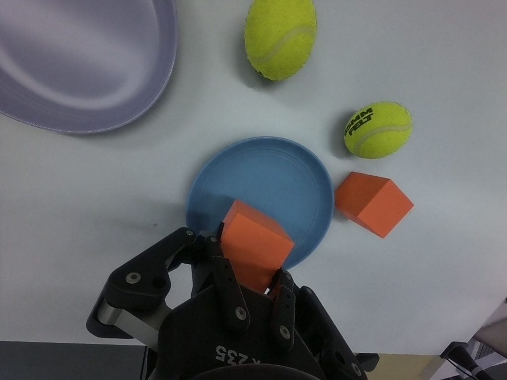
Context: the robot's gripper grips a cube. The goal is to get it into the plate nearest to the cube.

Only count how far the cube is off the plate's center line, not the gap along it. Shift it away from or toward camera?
Toward
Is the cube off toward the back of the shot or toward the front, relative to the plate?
Toward the back
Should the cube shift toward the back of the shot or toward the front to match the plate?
Toward the front
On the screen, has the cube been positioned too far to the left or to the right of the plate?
It has been positioned too far to the left.
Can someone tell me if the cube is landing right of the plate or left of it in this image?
It's landing left of it.
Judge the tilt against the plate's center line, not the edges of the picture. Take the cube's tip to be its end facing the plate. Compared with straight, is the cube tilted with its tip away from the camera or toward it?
It's tilted with its tip away from the camera.
